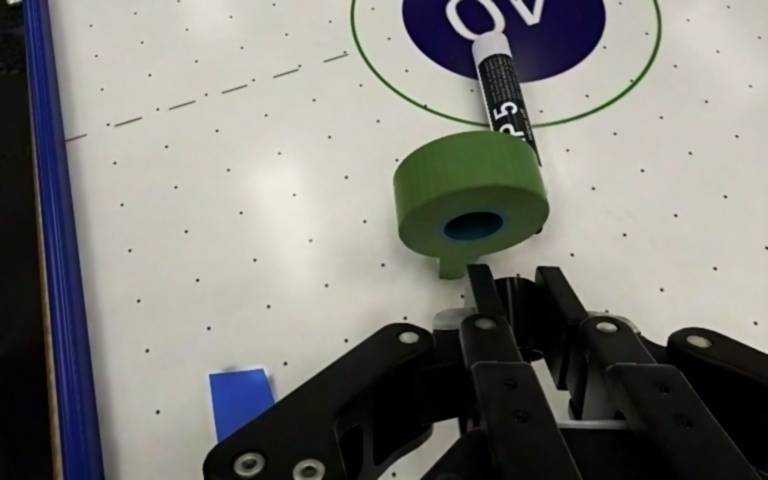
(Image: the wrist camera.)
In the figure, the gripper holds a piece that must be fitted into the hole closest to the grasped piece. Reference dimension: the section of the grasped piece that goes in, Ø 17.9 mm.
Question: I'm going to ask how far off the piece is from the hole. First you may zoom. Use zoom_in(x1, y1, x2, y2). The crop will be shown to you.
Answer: zoom_in(410, 190, 590, 370)
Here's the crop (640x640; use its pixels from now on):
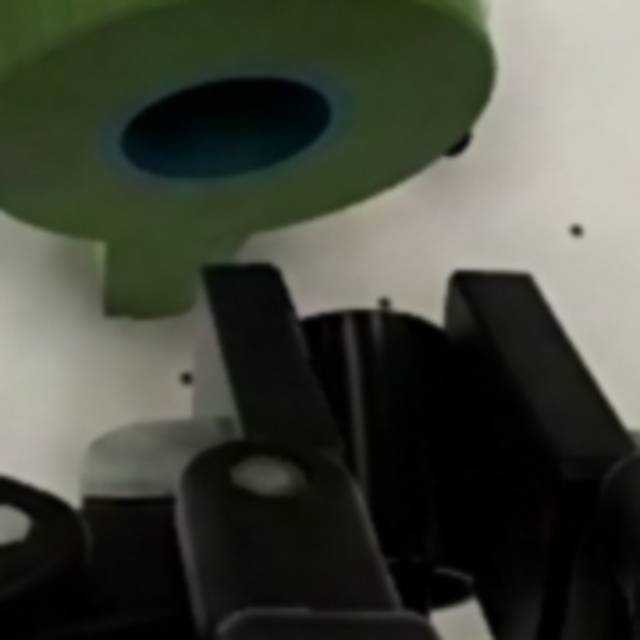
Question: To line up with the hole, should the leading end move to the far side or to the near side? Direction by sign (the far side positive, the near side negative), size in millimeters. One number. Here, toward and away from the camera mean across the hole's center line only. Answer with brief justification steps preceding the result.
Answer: Leading end at (356, 341), hole at (225, 130)
Gap along the axis ≈ 22.3 mm
Pushed straight in, it lands at (311, 126)
Its miss has a component of 12.3 px to the far side
Scale that way ≈ 4.74 px/mm
Offset = 12.3 / 4.74 = 2.6 mm
Final answer: -2.6
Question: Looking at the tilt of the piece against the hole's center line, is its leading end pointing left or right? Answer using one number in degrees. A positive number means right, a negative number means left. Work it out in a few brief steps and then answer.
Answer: Leading end at (356, 341)
10 mm back along its center line: (363, 446)
If it were straight, that would be at (378, 445)
The difference has a component of 14.2 px left
At about 11.59 px/mm, that's 14.2 / 11.59 = 1.2 mm
Its tail end leans asin(1.2 / 10) = 7° that way, so its leading end points right
Final answer: 7
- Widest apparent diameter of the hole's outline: 214 px
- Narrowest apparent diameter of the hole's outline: 96 px
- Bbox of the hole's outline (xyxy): [120, 77, 331, 179]
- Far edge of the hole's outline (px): (236, 175)
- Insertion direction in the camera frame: [-0.08, -0.89, 0.46]
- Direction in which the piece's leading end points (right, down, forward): [0.04, -0.89, 0.45]
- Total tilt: 7 degrees
